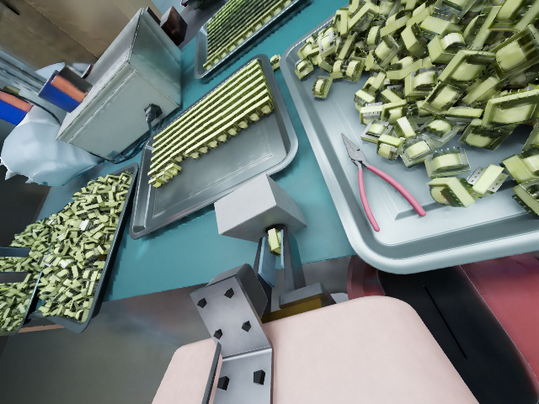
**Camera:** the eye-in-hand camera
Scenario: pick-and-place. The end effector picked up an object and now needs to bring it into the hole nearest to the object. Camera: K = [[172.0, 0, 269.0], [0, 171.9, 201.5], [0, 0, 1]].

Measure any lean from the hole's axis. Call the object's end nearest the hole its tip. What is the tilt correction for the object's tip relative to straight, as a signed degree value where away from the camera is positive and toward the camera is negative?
-9°

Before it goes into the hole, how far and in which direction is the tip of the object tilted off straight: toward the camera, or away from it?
9° away from the camera

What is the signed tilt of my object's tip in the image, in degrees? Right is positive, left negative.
5°

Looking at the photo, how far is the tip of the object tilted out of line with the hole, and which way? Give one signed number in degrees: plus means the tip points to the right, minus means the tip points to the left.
5°
